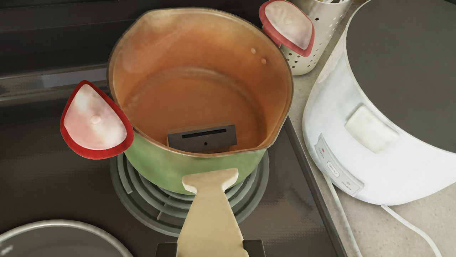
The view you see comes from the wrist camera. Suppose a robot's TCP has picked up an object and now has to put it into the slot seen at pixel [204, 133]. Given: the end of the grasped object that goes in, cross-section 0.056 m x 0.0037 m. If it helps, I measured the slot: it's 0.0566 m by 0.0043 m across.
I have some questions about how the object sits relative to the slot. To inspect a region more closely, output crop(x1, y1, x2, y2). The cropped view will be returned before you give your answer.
crop(100, 47, 310, 257)
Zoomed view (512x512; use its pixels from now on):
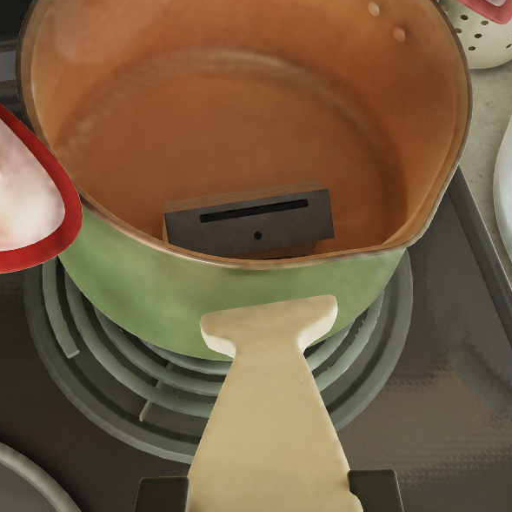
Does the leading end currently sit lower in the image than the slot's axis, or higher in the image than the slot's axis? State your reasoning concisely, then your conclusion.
Leading end at (269, 305), slot at (254, 210)
Gap along the axis ≈ 85.2 mm
Pushed straight in, it lands at (252, 261)
Its miss has a component of 50.2 px down in the image
Scale that way ≈ 1.89 px/mm
Offset = 50.2 / 1.89 = 26.6 mm
=> Lower
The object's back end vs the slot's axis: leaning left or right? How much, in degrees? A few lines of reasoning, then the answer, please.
Leading end at (269, 305)
50 mm back along its center line: (268, 321)
If it were straight, that would be at (283, 341)
The difference has a component of 14.4 px left
At about 2.63 px/mm, that's 14.4 / 2.63 = 5.5 mm
Its back end leans asin(5.5 / 50) = 6° that way, so its leading end points right
=> Left, 6°
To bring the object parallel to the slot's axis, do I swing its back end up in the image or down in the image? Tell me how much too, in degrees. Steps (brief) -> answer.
Leading end at (269, 305)
50 mm back along its center line: (268, 321)
If it were straight, that would be at (283, 341)
The difference has a component of 19.7 px up in the image
At about 2.55 px/mm, that's 19.7 / 2.55 = 7.7 mm
Its back end leans asin(7.7 / 50) = 9° that way, so its leading end points down in the image
=> Down, 9°
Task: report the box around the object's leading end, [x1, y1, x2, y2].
[214, 294, 324, 316]
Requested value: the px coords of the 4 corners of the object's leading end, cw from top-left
(214, 310), (323, 294), (324, 299), (215, 316)
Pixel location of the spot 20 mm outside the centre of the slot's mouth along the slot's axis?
(258, 217)
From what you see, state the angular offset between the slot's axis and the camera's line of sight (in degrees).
11°
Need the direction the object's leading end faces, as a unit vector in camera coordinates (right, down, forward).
[-0.04, -0.01, 1.00]
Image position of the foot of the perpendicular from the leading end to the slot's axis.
(272, 245)
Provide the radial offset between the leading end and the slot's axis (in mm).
26.5 mm
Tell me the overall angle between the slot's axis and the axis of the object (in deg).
11°
